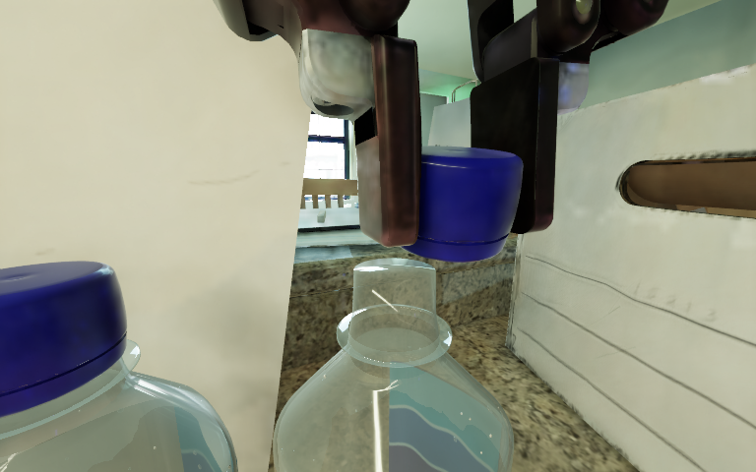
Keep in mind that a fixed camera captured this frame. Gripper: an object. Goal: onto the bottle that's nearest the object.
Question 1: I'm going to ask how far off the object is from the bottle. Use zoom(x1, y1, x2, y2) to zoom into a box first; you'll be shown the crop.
zoom(210, 92, 590, 472)
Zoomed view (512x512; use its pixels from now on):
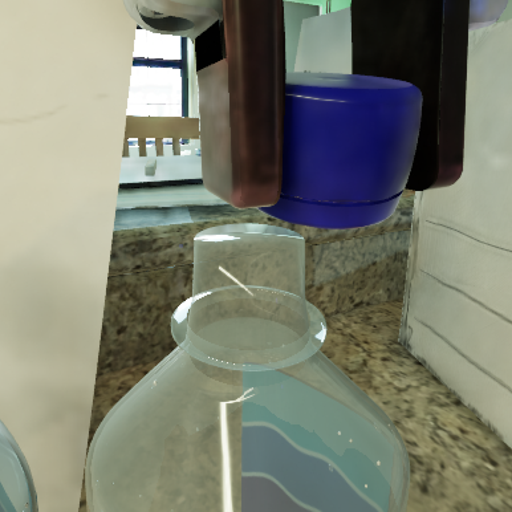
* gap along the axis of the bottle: 9.6 mm
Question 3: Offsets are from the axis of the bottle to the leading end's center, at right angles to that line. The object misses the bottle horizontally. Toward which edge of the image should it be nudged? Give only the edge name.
left
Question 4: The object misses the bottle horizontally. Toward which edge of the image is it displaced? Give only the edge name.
right
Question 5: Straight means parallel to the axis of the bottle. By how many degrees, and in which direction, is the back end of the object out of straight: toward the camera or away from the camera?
11°, toward the camera
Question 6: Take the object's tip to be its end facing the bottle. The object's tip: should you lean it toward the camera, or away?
toward
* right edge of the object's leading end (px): (394, 202)
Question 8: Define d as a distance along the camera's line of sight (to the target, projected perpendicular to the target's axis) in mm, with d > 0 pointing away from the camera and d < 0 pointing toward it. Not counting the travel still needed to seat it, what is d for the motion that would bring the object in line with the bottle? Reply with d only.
2.4
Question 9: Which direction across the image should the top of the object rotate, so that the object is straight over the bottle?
Left
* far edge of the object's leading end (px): (312, 172)
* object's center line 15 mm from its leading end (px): (326, 118)
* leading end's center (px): (316, 196)
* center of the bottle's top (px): (249, 237)
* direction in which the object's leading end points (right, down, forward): [-0.03, 0.92, 0.38]
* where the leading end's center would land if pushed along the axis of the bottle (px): (314, 243)
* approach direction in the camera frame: [0.00, 0.98, 0.19]
